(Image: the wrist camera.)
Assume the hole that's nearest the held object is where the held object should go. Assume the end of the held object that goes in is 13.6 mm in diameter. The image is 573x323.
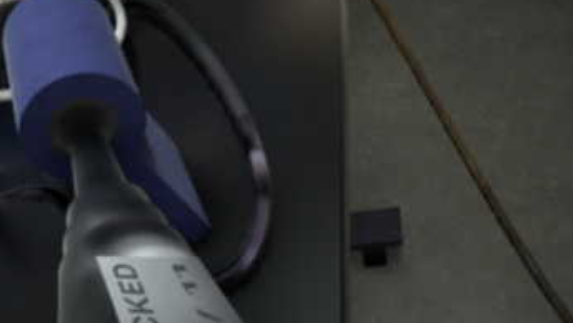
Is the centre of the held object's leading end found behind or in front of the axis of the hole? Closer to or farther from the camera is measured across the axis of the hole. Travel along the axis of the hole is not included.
behind

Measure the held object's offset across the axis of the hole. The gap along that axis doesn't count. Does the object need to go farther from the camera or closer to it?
Closer to the camera, by 4.8 mm.

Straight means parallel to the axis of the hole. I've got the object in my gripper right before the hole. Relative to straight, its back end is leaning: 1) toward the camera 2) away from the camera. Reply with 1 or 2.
1

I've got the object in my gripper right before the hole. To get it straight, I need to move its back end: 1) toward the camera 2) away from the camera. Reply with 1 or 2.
2
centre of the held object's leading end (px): (89, 147)
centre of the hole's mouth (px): (83, 131)
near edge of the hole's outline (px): (76, 105)
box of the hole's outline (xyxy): [53, 104, 113, 155]
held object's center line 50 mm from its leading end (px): (128, 277)
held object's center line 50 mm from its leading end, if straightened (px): (128, 288)
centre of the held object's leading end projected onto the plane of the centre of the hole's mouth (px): (88, 145)
